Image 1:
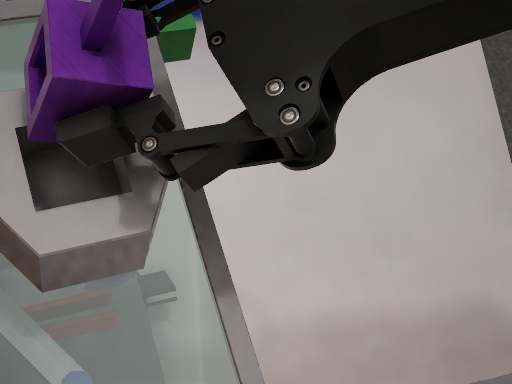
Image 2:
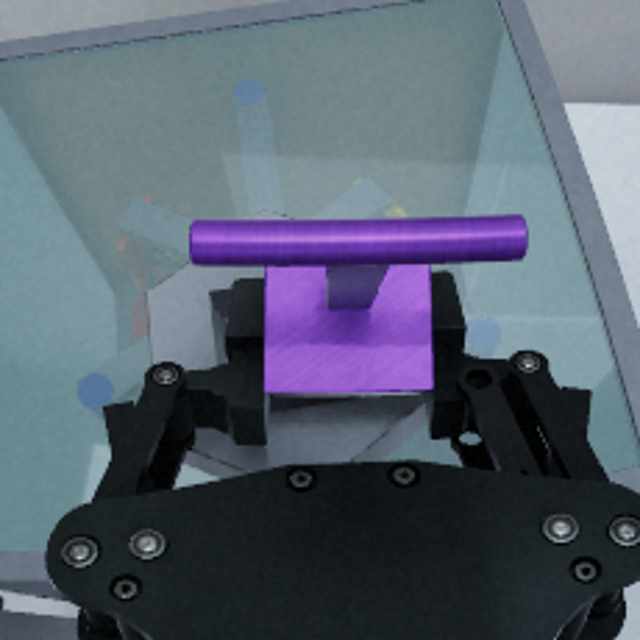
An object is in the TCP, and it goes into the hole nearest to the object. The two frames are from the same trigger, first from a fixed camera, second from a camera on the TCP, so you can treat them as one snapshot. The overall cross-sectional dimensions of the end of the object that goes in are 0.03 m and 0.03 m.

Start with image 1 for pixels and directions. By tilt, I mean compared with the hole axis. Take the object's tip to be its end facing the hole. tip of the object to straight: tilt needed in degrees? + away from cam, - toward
+3°
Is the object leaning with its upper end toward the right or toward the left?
Its upper end is leaning toward the right.
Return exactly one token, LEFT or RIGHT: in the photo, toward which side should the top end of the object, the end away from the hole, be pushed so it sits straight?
LEFT
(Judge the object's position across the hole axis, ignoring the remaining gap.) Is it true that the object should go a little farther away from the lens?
No
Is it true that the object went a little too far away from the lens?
Yes
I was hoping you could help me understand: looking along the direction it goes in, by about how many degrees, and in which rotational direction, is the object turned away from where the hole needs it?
9° clockwise
